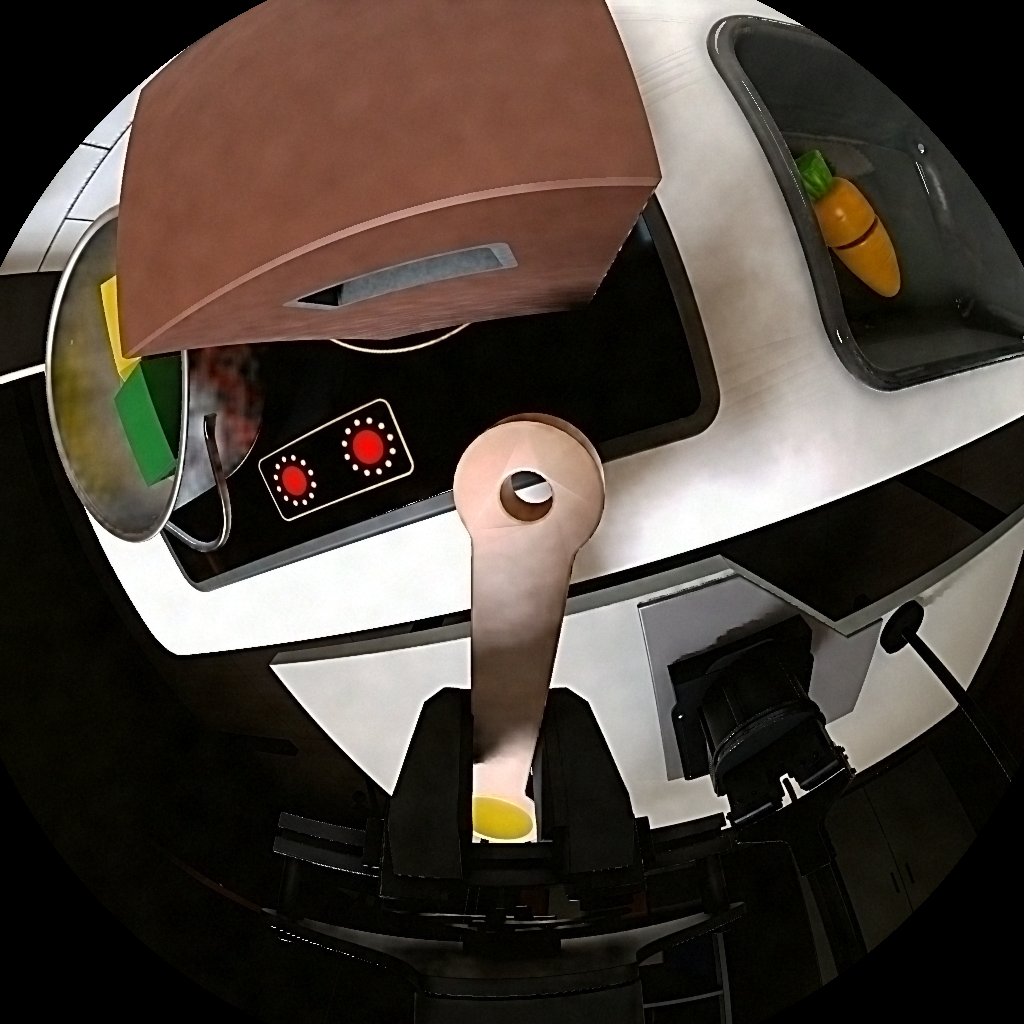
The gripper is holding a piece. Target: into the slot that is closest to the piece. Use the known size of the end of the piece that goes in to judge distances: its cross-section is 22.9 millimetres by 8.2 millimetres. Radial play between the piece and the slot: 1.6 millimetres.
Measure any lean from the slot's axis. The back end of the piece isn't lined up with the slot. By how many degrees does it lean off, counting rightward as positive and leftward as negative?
-11°
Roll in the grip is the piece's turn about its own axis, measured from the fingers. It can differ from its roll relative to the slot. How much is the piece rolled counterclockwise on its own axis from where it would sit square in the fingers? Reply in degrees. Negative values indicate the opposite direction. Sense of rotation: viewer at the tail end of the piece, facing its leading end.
14
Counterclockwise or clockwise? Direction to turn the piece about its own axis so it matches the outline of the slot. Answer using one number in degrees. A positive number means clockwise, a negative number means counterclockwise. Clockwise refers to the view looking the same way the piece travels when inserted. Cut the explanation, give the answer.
5
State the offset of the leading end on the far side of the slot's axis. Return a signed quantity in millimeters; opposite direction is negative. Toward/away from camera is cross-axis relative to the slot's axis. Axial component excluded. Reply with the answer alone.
3.8
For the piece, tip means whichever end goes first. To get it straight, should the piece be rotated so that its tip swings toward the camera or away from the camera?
Away from the camera
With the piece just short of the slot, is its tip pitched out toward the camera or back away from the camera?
Out toward the camera
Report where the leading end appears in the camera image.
(536, 416)
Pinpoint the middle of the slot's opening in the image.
(399, 278)
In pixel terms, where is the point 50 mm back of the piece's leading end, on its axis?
(513, 667)
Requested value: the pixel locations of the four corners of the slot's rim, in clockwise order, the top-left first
(294, 301), (488, 246), (503, 267), (338, 306)
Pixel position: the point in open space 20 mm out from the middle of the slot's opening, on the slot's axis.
(421, 422)
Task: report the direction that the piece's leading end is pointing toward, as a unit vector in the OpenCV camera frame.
[0.07, -0.92, -0.39]
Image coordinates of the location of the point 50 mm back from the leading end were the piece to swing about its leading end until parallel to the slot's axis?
(560, 669)
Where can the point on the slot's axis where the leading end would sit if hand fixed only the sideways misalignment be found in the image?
(423, 437)
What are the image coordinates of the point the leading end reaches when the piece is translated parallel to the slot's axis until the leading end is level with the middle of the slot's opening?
(518, 267)
